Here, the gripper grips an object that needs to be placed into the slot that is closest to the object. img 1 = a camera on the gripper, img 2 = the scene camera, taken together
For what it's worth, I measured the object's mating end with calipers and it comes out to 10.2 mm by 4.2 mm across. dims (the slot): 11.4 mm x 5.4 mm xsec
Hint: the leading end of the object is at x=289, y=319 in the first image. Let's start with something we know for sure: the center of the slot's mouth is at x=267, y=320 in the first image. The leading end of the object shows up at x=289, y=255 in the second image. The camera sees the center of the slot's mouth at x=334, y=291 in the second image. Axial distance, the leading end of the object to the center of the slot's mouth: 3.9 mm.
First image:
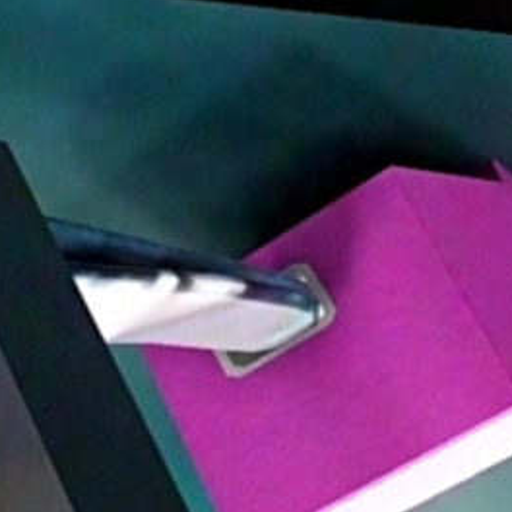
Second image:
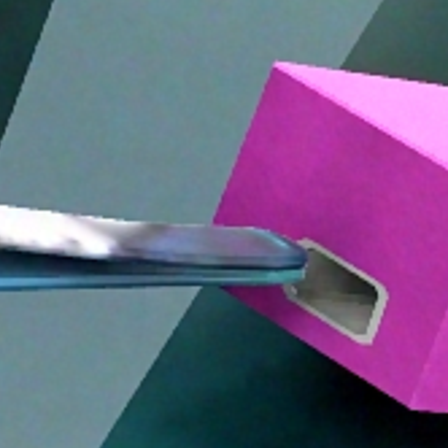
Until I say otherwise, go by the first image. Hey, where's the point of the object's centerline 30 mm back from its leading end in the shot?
x=115, y=295
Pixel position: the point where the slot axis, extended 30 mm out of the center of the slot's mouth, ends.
x=100, y=321
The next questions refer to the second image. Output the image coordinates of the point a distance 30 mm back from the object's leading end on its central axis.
x=75, y=248
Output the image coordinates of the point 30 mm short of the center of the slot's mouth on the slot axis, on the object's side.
x=132, y=270
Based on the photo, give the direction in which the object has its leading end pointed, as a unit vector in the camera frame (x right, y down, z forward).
[0.69, 0.02, 0.72]
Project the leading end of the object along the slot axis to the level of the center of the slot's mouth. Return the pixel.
x=315, y=258
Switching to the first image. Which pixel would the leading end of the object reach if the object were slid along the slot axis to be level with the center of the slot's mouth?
x=308, y=319
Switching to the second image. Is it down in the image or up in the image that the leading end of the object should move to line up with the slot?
down
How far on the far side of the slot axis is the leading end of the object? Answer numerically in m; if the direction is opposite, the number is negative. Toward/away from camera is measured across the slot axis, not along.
0.0030
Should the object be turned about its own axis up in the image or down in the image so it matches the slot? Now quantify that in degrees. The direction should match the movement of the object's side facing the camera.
down, 3 deg
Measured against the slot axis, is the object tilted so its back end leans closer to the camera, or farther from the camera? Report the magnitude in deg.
farther, 2 deg
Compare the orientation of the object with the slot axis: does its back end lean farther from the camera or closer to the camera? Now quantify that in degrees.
farther, 2 deg
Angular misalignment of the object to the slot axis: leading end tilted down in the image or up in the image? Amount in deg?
up, 3 deg
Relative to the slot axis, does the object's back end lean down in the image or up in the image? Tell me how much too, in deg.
down, 3 deg
